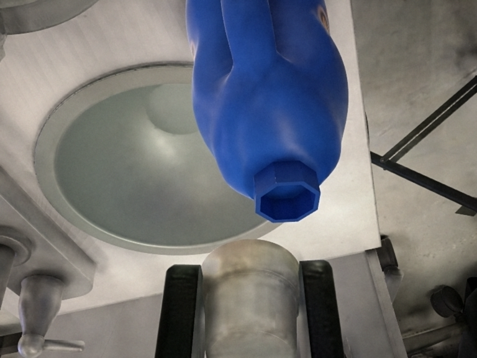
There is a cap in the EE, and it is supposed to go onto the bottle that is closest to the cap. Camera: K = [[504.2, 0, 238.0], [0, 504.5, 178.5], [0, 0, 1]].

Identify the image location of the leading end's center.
(250, 274)
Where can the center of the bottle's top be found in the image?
(287, 203)
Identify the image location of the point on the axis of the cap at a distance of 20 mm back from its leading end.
(250, 343)
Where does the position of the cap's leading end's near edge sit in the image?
(244, 237)
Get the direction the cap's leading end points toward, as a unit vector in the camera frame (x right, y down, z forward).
[0.02, -0.58, 0.81]
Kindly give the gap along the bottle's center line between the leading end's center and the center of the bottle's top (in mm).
25.7 mm
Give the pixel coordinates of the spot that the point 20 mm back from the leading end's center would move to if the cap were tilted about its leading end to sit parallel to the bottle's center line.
(258, 354)
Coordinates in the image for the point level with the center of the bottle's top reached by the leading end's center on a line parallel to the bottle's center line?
(242, 193)
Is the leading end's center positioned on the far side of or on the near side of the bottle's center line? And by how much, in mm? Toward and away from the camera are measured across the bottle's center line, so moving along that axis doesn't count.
Near side, 7.0 mm
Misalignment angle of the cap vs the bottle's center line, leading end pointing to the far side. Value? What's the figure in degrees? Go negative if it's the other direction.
14
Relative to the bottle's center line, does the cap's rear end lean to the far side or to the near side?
Near side
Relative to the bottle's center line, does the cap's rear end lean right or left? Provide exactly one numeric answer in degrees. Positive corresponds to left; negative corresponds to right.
3
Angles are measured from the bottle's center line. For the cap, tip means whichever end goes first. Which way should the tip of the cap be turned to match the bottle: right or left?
Left
